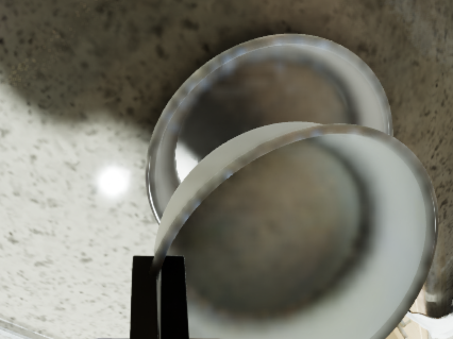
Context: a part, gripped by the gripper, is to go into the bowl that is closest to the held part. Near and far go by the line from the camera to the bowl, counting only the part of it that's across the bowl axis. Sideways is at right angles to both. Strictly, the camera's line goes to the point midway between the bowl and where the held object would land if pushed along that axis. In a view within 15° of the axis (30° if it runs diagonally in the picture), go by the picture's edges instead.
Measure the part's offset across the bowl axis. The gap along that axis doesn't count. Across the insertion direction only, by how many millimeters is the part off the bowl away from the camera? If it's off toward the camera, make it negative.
+4.1 mm

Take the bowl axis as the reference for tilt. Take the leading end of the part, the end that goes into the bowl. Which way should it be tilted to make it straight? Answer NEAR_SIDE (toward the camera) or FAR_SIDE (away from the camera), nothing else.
NEAR_SIDE

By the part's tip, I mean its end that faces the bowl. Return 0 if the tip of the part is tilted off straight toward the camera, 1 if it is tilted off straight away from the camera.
1

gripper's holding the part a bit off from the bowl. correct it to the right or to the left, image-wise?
to the right

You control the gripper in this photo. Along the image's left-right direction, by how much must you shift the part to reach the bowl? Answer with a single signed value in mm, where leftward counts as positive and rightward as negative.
-19.3 mm

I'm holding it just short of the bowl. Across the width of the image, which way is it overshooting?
To the left.

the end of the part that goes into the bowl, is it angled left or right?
left
